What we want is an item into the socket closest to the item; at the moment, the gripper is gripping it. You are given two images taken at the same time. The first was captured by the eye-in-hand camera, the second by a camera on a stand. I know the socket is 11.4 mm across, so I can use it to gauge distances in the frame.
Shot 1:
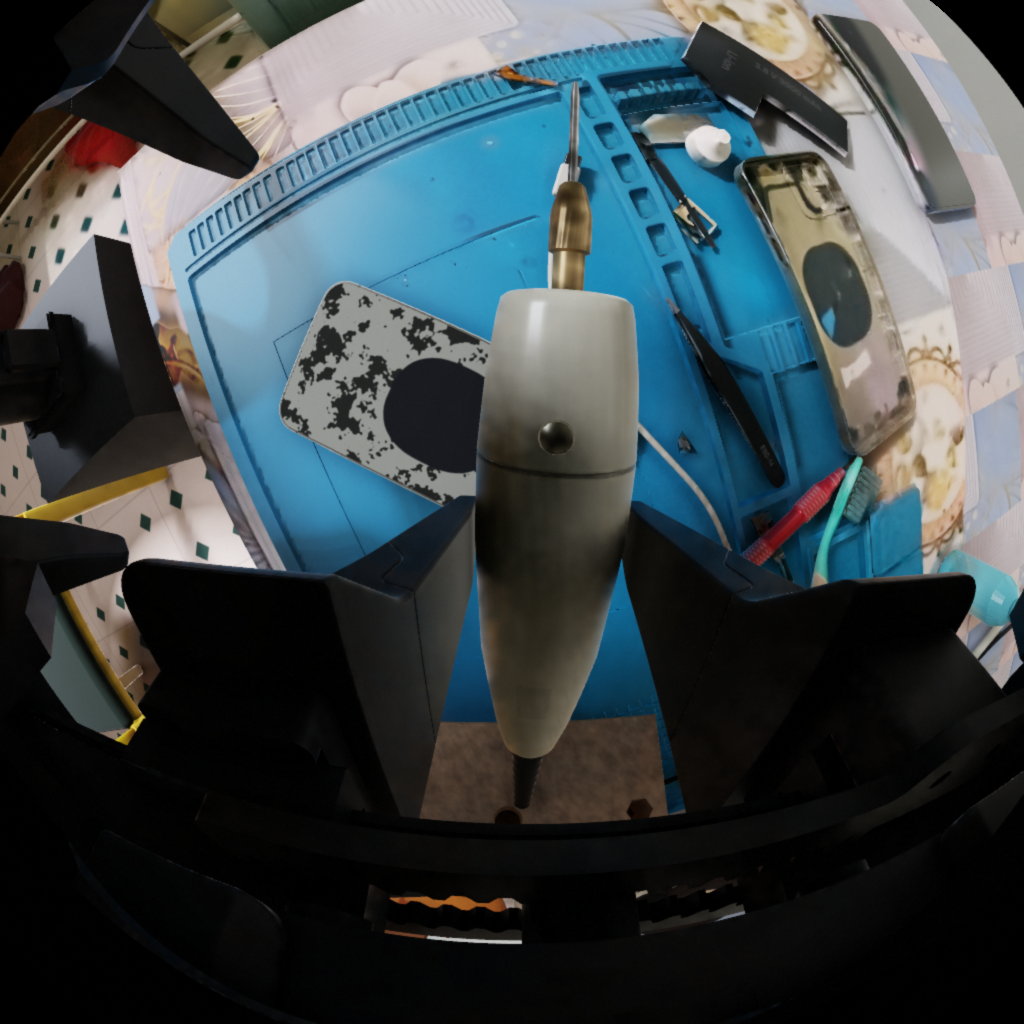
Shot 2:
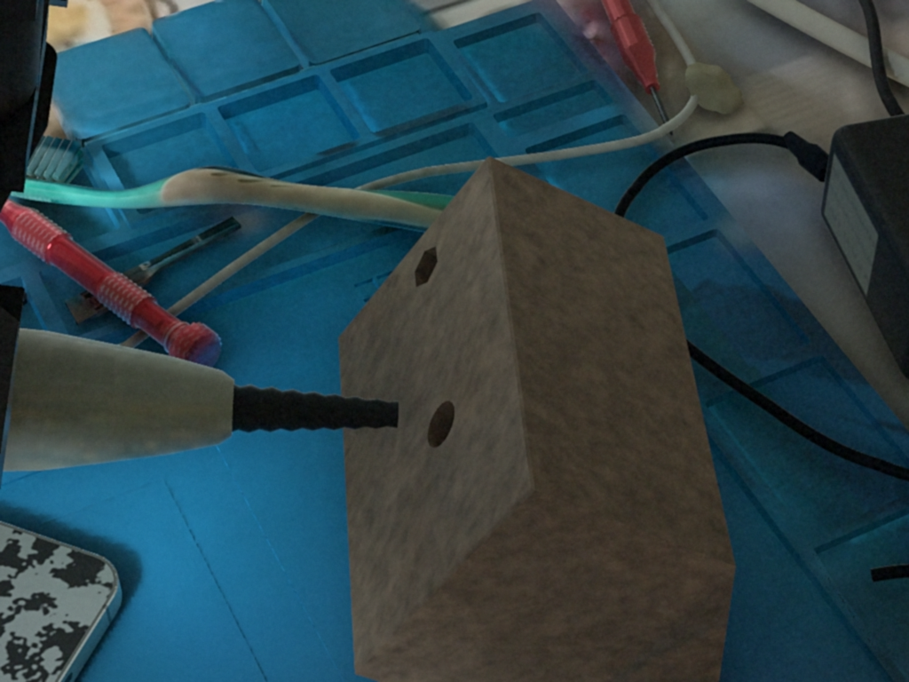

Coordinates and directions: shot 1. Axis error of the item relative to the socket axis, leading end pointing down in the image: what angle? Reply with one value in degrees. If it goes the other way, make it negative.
28
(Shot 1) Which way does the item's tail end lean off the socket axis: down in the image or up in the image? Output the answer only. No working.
Up
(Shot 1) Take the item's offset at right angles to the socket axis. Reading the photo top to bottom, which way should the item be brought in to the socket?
Toward the bottom
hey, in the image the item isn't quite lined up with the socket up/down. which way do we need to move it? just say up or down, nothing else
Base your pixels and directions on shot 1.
down
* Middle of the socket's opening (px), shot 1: [507, 819]
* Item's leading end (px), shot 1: [521, 802]
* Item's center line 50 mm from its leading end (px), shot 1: [531, 719]
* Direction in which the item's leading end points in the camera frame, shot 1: [-0.05, 0.93, 0.37]
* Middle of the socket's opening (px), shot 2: [441, 424]
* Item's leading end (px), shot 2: [397, 414]
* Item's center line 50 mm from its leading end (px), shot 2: [180, 406]
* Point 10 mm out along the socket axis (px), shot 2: [404, 410]
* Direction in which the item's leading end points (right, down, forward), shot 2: [1.00, 0.04, 0.09]
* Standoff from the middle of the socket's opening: 7.1 mm
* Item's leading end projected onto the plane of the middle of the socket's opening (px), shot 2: [423, 424]
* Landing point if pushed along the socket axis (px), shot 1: [521, 803]
